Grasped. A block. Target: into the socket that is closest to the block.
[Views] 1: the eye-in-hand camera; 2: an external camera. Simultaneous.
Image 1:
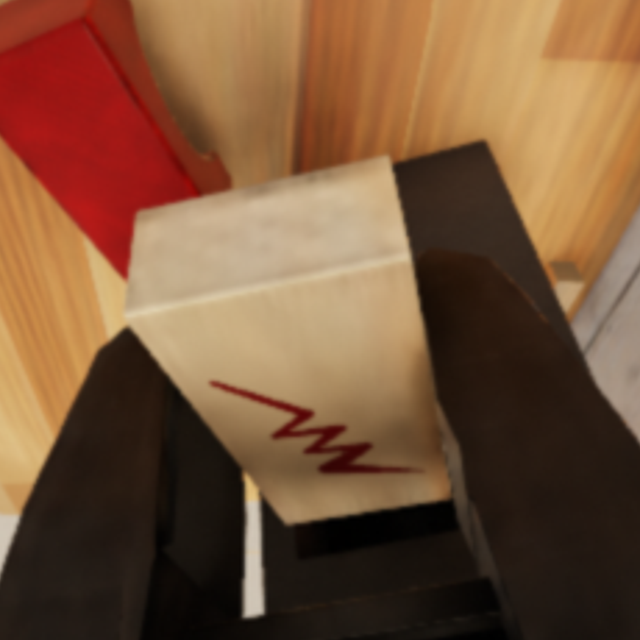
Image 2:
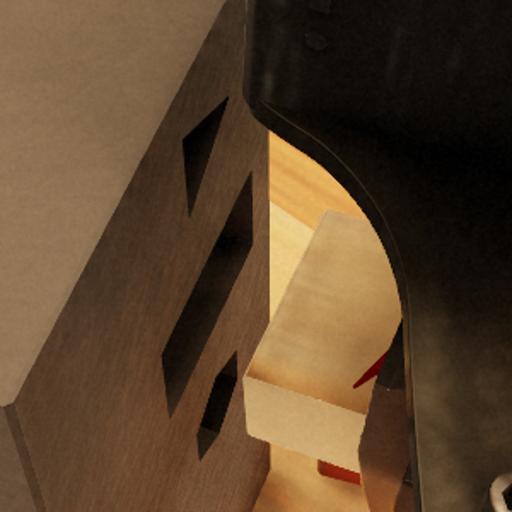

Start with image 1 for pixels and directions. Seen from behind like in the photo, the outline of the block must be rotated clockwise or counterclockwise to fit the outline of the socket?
counterclockwise
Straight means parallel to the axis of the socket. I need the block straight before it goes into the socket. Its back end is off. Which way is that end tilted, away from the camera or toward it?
Toward the camera.
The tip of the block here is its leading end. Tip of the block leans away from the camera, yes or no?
Yes
